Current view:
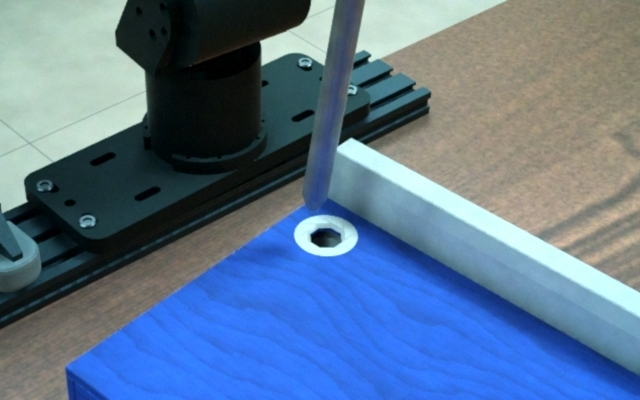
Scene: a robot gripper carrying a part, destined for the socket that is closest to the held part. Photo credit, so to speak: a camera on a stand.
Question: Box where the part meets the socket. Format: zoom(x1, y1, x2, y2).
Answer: zoom(210, 80, 390, 260)
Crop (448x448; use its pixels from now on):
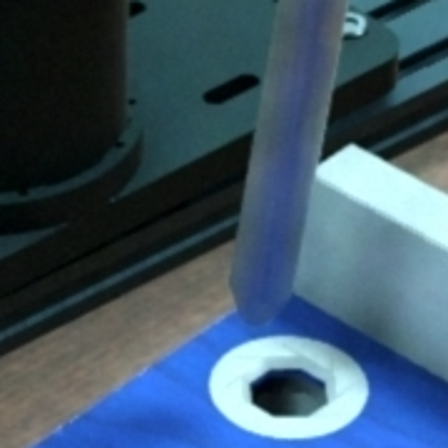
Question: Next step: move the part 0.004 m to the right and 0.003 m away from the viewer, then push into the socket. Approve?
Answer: Not yet. Swing the part's upper end 6° to the left and 3° toward the viewer, pivoting on its leading end. Then make that move, and slide it straight in.
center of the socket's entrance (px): (288, 386)
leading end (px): (255, 320)
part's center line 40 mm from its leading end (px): (311, 13)
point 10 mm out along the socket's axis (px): (292, 318)
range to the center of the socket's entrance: 37.8 cm
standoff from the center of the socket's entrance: 0.012 m
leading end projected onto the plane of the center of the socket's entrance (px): (251, 401)
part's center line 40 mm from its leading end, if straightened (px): (269, 19)
